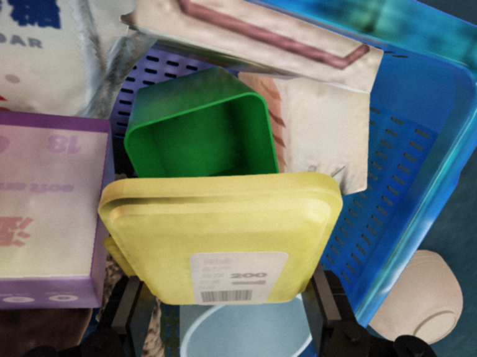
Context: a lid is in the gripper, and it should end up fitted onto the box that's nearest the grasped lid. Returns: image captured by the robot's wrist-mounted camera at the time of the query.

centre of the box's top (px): (215, 185)
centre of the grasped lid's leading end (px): (215, 246)
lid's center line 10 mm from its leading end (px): (214, 271)
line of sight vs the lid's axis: 65 deg
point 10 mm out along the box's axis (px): (219, 196)
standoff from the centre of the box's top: 45.2 mm
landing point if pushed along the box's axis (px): (197, 185)

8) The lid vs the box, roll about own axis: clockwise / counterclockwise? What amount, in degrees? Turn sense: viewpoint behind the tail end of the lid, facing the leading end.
9 deg clockwise

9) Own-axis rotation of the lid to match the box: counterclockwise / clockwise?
counterclockwise

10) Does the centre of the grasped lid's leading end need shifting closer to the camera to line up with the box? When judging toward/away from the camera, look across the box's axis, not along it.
no

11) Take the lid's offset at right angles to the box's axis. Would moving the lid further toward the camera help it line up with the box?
No

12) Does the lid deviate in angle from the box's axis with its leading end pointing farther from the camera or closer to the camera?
closer

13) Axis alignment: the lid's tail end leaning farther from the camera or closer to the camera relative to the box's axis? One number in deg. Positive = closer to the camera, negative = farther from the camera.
-20

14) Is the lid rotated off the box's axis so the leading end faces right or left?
right

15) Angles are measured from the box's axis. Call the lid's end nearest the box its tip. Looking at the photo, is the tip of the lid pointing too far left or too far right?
It's pointing too far right.

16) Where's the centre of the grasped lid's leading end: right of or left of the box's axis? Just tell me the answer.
left

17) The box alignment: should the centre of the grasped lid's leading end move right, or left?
right
